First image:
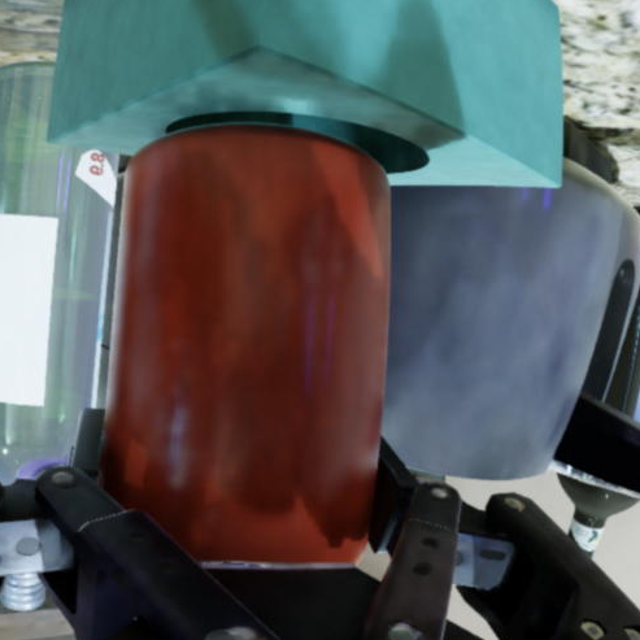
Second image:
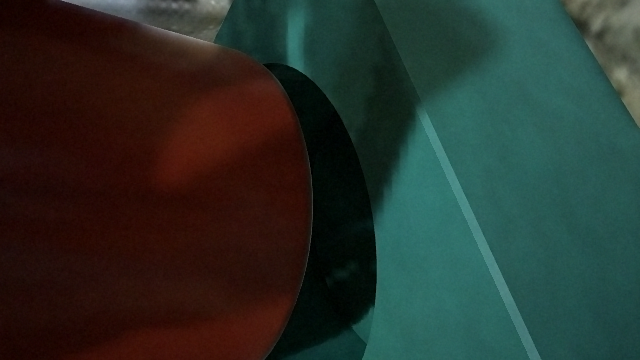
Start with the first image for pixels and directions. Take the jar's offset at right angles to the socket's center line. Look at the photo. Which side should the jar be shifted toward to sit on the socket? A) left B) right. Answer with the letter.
B

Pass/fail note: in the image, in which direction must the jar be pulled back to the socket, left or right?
Right

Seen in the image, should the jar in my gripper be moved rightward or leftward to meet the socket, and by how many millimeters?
Rightward, 10.3 mm

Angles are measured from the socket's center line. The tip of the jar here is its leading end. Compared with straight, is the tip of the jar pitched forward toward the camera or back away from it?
The tip is pitched back away from the camera.

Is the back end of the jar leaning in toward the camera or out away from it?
toward

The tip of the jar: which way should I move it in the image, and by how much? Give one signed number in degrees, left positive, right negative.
-4°

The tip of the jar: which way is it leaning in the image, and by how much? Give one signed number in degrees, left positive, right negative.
4°
